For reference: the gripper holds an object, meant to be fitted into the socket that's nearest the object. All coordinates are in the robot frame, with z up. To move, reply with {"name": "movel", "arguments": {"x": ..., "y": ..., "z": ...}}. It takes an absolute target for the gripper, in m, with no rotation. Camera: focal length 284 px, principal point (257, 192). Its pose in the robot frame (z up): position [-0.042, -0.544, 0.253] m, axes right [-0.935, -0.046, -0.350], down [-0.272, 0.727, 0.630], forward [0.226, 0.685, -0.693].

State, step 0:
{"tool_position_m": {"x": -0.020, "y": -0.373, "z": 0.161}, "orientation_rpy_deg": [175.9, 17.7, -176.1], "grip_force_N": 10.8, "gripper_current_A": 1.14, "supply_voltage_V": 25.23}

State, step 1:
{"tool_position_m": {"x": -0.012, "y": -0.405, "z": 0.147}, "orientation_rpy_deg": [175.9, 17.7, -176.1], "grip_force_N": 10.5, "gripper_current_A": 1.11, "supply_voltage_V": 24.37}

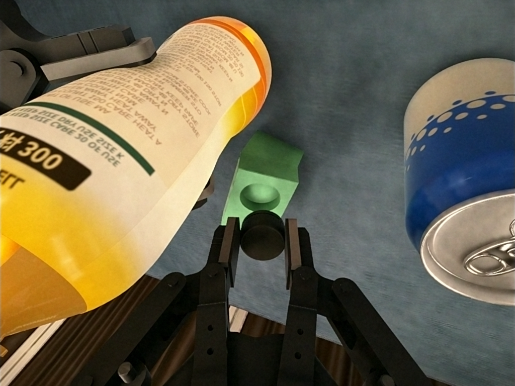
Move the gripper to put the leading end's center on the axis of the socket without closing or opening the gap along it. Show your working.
Now at {"x": -0.012, "y": -0.405, "z": 0.147}
Move by {"x": 0.003, "y": 0.002, "z": 0.001}
x: -0.012 + 0.003 = -0.009
y: -0.405 + 0.002 = -0.403
z: 0.147 + 0.001 = 0.148
Answer: {"name": "movel", "arguments": {"x": -0.009, "y": -0.403, "z": 0.148}}
